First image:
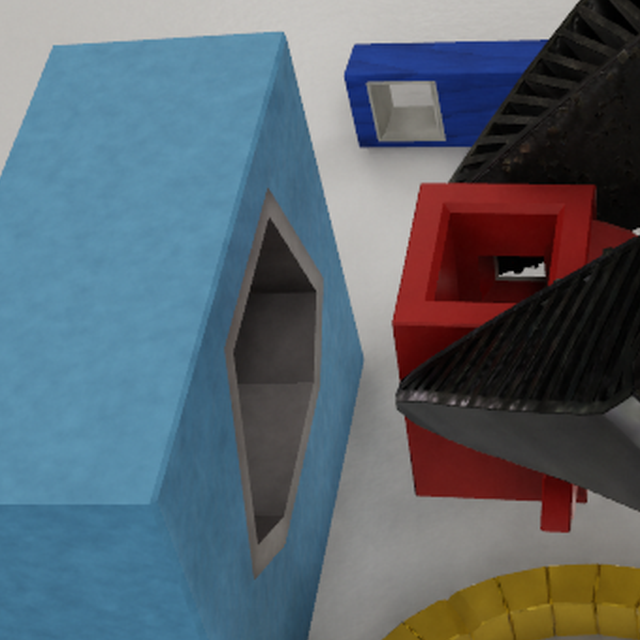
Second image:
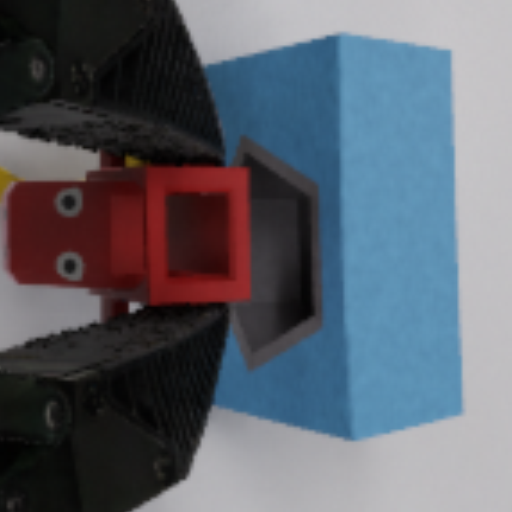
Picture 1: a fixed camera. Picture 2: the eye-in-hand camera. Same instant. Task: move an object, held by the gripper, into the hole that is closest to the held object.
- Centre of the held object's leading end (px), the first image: (417, 341)
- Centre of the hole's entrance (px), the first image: (276, 368)
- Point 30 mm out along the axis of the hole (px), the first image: (477, 364)
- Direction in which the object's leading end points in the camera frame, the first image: [-0.98, -0.04, 0.21]
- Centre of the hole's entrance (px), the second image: (268, 254)
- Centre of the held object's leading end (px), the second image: (211, 233)
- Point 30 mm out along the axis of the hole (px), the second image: (164, 258)
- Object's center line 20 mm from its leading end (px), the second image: (131, 233)
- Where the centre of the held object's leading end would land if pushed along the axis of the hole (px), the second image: (294, 231)
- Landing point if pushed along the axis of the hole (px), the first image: (254, 344)
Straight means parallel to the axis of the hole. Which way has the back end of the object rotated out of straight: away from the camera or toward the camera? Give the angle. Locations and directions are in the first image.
Away from the camera, 2°
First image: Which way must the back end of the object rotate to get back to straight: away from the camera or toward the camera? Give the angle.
Toward the camera, 2°
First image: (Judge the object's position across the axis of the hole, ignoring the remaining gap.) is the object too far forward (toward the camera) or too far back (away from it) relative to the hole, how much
too far forward, 11.8 mm
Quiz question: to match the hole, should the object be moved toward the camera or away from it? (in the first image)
Away from it
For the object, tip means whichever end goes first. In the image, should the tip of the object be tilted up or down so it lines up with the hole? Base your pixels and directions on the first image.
down
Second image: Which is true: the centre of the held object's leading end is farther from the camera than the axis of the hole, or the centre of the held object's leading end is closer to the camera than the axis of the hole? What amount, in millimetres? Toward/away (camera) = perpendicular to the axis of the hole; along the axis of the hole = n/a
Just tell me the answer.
11.0 mm closer
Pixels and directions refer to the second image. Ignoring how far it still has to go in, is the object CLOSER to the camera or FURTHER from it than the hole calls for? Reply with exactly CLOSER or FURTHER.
CLOSER
